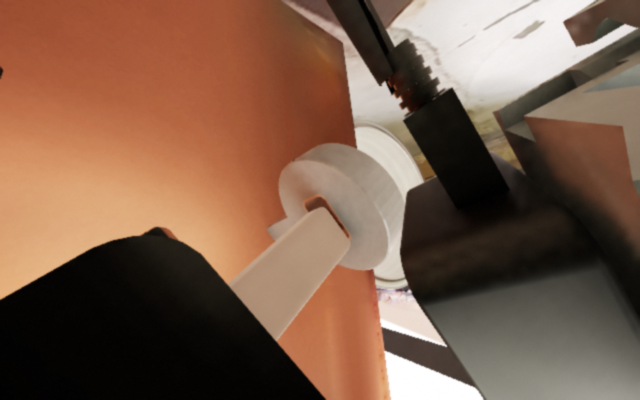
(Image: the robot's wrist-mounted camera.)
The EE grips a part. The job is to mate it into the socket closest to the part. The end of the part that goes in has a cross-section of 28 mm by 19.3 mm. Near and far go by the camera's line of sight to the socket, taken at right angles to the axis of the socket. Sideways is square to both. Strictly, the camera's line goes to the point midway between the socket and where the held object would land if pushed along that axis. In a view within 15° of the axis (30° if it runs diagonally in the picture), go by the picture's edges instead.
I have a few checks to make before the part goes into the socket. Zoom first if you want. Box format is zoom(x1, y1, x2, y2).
zoom(240, 150, 450, 360)
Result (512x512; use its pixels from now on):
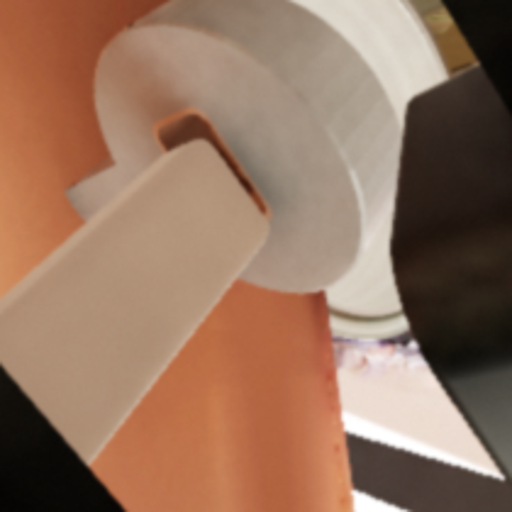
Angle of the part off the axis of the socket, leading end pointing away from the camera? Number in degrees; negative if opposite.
0.9
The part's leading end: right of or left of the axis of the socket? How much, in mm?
Right, 5 mm
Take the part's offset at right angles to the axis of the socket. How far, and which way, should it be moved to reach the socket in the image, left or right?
5 mm left
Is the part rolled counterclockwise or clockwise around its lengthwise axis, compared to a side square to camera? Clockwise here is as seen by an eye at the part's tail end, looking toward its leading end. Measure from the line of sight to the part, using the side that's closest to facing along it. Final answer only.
Clockwise
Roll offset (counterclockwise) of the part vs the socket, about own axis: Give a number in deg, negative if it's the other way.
2.3
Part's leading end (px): [221, 187]
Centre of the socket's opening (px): [209, 171]
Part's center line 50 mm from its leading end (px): [60, 357]
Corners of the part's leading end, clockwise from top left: [169, 151], [209, 132], [277, 225], [231, 234]
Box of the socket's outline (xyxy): [151, 109, 272, 223]
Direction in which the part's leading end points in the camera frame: [0.60, -0.53, 0.60]
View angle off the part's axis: 55.7°
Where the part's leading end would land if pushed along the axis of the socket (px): [226, 181]
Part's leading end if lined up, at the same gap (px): [203, 176]
